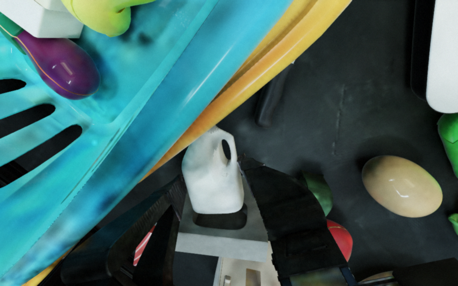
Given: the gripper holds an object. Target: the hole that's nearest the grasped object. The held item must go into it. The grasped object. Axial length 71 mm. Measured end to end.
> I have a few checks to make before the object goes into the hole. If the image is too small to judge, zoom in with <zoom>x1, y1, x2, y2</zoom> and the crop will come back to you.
<zoom>130, 110, 280, 260</zoom>
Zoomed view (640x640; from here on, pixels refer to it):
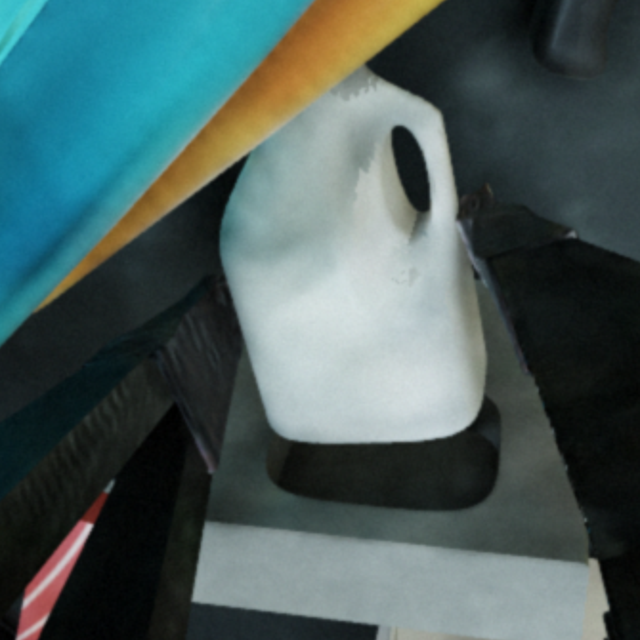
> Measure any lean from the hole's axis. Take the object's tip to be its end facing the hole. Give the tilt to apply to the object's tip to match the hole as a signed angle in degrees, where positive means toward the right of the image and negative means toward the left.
-7.8°
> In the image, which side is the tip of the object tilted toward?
Right
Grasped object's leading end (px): (381, 393)
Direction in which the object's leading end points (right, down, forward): [0.16, 0.91, 0.38]
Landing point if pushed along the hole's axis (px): (382, 417)
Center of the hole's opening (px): (386, 437)
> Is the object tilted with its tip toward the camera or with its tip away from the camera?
It's tilted 5.1° with its tip toward the camera.
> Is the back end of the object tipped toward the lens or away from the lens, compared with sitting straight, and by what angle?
Away from the lens, 5.1°
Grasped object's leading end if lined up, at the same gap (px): (385, 413)
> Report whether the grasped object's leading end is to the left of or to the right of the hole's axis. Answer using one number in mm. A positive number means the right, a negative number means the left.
-0.6
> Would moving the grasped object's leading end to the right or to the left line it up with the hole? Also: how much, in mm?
Right, 0.6 mm
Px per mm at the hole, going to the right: 5.2
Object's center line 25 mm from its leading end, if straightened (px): (375, 289)
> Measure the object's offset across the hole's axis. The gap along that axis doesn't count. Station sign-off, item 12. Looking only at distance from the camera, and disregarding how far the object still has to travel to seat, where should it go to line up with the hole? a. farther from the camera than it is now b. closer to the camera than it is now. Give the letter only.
b
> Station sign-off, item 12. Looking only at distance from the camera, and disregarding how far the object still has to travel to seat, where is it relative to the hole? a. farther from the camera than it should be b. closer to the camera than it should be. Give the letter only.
a
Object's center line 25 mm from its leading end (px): (357, 285)
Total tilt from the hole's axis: 9.3°
